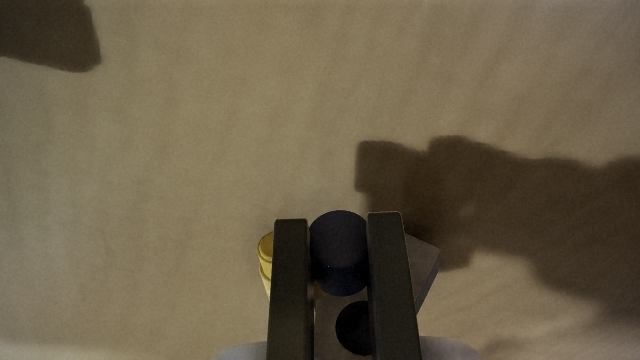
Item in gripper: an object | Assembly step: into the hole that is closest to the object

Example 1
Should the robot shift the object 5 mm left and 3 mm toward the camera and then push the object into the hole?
Not yet. That move goes the wrong way. Swing the object's rear end 5 deg away from the camera, pivoting on its leading end. Move the object 5 mm right and 3 mm toward the camera. Then guide it straight in.
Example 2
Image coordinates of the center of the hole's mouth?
(364, 326)
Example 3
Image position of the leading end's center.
(341, 267)
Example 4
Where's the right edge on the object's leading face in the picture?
(373, 265)
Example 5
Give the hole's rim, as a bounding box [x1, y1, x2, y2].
[335, 300, 393, 355]
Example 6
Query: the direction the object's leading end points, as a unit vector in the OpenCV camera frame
[0.08, 0.61, 0.79]
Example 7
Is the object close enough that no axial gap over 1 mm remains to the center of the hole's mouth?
no
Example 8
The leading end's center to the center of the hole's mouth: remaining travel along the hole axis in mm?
28 mm
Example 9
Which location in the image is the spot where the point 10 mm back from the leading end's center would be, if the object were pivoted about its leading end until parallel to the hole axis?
(339, 244)
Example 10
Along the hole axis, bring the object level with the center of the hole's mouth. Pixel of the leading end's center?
(346, 317)
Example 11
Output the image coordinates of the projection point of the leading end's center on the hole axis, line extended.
(362, 276)
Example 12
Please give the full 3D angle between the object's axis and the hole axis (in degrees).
5 deg
